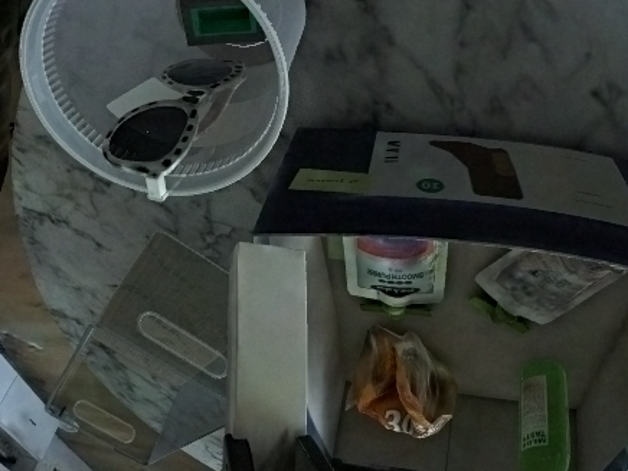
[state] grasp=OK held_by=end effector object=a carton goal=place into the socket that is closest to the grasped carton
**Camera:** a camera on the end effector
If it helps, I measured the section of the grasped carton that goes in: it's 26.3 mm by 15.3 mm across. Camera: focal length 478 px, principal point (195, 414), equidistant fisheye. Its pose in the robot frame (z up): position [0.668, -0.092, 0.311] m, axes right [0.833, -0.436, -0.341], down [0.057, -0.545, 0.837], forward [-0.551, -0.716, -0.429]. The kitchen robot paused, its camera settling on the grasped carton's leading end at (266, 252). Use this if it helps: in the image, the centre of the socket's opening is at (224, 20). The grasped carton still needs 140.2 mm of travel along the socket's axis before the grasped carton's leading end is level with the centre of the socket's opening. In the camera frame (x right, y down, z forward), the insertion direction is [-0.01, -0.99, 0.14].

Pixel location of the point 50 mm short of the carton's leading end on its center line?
(266, 381)
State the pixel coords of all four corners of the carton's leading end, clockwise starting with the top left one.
(238, 240), (305, 249), (292, 264), (228, 256)
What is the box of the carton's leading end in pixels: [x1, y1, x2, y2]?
[228, 240, 305, 264]
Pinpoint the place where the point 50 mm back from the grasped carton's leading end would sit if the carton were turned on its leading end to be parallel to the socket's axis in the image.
(274, 379)
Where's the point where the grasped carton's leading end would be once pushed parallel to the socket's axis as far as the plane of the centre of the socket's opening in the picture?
(243, 33)
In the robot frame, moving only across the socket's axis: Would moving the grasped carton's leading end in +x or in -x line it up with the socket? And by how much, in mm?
-x, 4 mm
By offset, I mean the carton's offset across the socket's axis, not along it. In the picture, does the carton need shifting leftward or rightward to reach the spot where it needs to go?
It needs shifting leftward.
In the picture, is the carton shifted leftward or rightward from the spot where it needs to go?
It's shifted rightward.
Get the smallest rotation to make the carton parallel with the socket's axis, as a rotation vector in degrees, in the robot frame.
[-2, 4, 2]
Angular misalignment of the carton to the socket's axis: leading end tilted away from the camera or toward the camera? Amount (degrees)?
Toward, 3.5°
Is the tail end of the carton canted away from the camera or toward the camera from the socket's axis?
Away
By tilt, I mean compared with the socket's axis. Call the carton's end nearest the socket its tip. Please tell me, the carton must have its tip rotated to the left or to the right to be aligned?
To the left.
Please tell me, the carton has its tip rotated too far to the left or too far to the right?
Too far to the right.
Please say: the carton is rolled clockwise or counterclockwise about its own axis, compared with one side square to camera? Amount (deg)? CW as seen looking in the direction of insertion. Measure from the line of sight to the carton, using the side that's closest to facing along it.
Clockwise, 17.3°
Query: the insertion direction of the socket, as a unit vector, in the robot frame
[-0.15, 0.44, -0.89]
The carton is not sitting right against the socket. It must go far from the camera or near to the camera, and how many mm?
Near to the camera, by 10 mm.
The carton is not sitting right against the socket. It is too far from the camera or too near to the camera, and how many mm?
Too far from the camera, by 10 mm.
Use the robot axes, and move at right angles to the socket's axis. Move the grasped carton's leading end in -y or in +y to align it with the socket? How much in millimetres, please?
+y, 11 mm
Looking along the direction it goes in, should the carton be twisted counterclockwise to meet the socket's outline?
Yes.
